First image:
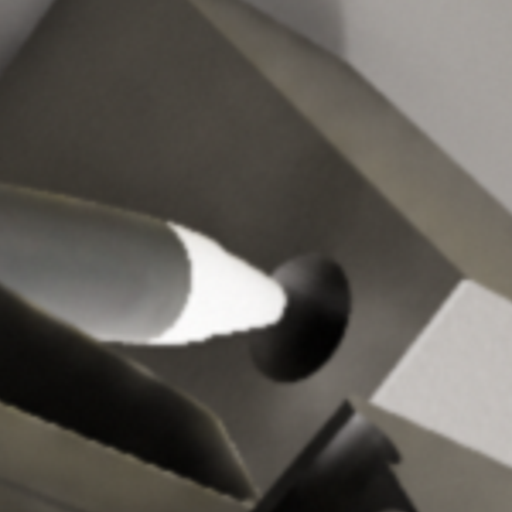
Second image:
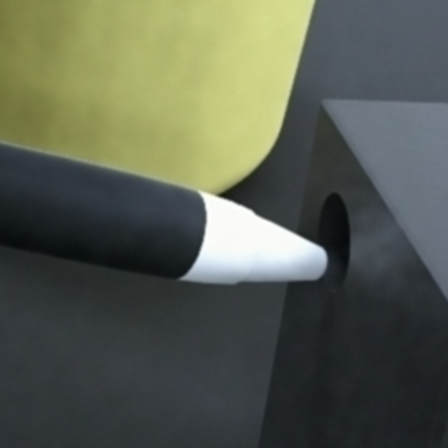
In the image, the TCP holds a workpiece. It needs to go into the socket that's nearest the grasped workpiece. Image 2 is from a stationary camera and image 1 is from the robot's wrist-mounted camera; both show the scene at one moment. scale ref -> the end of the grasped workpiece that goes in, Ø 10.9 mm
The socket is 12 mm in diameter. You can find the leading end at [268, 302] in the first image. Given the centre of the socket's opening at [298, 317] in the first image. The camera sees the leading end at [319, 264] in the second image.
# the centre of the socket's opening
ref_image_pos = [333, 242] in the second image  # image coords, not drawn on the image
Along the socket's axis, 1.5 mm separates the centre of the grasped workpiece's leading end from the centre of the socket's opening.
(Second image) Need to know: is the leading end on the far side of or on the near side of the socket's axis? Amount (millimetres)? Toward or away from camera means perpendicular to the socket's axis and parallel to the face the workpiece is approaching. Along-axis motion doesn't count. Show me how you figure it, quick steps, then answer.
The second image: leading end at [319, 264], socket at [333, 242]
The first image: leading end at [268, 302], socket at [298, 317]
Let g be the gap along the axis, d the offset away from the second image's camera, and s the offset downward in the second image
s ≈ 2.6 mm
In the second image it looks 1.7 mm out along the axis: 0.95 g + 0.33 d = 1.7
In the first image it looks 0.0 mm across the axis (down is positive): -0.97 d + 0.24 s = 0.0
Solving: g = 1.6 mm, d = 0.6 mm
=> Far side, 0.6 mm
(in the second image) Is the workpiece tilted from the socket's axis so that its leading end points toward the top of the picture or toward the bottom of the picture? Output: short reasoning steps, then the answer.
Leading end at [319, 264]
30 mm back along its center line: [89, 213]
If it were straight, that would be at [66, 266]
The difference has a component of 52.7 px toward the top of the picture
At about 9.04 px/mm, that's 52.7 / 9.04 = 5.8 mm
Its tail end leans asin(5.8 / 30) = 11° that way, so its leading end points toward the bottom of the picture
=> Down
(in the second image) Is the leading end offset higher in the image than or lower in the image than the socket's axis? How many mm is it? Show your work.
Leading end at [319, 264], socket at [333, 242]
Gap along the axis ≈ 1.5 mm
Pushed straight in, it lands at [331, 264]
Its miss has a component of 21.7 px toward the bottom of the picture
Scale that way ≈ 8.34 px/mm
Offset = 21.7 / 8.34 = 2.6 mm
=> Lower, 2.6 mm
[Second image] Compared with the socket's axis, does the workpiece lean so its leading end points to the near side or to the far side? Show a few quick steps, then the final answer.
If it were straight, the workpiece would be seen about 71° from end-on
It's seen about 59° from end-on
Its tail end leans 71 - 59 = 12° to the near side, so its leading end points to the far side
=> Far side
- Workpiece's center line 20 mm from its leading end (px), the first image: [130, 277]
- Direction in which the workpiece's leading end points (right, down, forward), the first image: [0.69, 0.23, 0.68]
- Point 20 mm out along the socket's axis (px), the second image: [169, 242]
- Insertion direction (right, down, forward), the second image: [0.92, 0.03, 0.39]
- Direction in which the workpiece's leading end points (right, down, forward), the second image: [0.80, 0.24, 0.56]
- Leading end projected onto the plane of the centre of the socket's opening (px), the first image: [279, 307]
